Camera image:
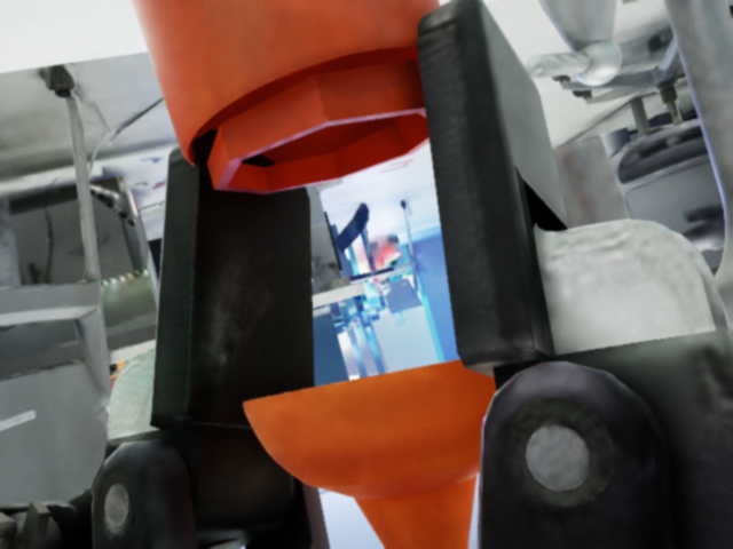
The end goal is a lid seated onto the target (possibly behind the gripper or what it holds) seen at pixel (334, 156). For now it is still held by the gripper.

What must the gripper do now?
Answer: Tilt the lid's back end 6 degrees to the right and 8 degrees away from the viewer, pivoting on its leading end. Then slide it straight on.
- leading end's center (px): (392, 369)
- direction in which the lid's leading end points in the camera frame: [-0.16, -0.97, 0.16]

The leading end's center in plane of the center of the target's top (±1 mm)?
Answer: no
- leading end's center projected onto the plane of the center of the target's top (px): (333, 157)
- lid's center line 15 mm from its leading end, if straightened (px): (425, 492)
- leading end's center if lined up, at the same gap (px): (393, 369)
